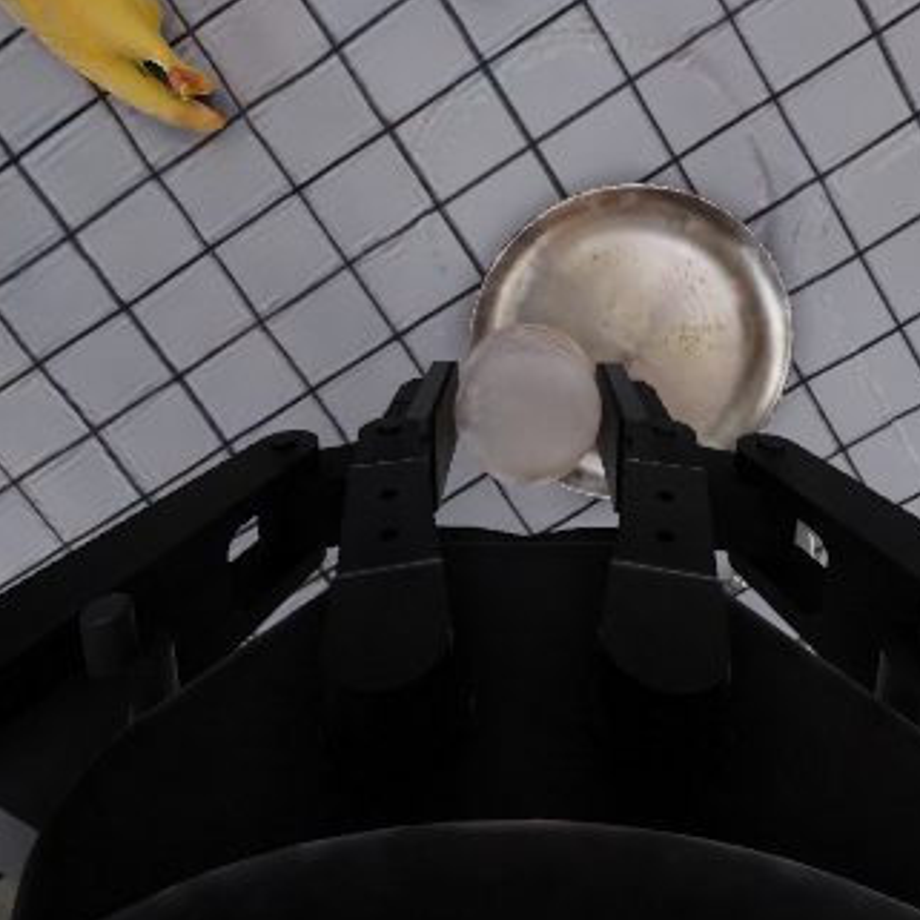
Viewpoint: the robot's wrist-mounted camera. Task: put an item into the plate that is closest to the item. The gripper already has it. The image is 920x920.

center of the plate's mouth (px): (632, 348)
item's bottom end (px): (527, 388)
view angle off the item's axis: 23.4°

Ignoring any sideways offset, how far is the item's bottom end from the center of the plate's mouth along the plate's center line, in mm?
Unclear from this far: roughly 71 to 96 mm. A closer look would help.
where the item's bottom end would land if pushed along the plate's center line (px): (527, 321)

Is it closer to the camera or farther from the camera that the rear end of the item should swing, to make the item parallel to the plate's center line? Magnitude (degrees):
closer, 2.2°

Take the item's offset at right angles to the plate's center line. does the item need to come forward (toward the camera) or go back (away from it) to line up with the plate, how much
back, 26 mm

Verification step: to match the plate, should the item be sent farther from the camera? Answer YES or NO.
YES

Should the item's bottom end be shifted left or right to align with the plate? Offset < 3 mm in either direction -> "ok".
right

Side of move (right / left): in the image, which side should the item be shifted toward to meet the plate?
Right
